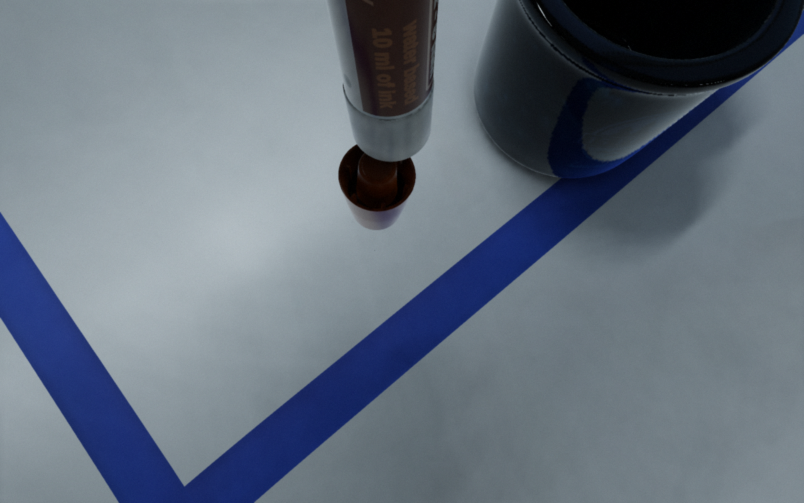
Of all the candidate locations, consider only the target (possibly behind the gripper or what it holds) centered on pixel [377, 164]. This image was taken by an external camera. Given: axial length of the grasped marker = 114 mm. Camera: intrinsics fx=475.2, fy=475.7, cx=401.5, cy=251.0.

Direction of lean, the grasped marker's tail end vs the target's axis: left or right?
Left
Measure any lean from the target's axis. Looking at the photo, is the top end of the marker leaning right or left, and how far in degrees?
Left, 4.6°
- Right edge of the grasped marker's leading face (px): [430, 128]
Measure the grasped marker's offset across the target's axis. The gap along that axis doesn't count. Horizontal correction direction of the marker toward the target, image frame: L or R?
L
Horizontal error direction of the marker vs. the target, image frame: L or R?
R
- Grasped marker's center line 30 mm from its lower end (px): [384, 27]
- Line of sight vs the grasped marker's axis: 32.7°
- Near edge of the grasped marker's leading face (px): [389, 162]
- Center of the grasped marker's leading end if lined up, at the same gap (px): [377, 159]
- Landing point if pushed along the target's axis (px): [391, 133]
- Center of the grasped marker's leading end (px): [391, 127]
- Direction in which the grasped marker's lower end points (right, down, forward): [0.02, 0.31, 0.95]
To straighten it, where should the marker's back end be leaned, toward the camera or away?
It should be leaned toward the camera.
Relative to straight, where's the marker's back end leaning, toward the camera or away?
It's leaning away from the camera.
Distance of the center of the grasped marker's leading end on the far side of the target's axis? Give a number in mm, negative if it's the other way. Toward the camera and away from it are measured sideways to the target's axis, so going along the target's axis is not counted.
8.0
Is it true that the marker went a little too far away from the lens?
Yes
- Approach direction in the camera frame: [-0.06, 0.24, 0.97]
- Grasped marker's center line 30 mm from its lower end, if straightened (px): [398, 38]
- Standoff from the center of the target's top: 3.1 mm
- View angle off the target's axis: 24.0°
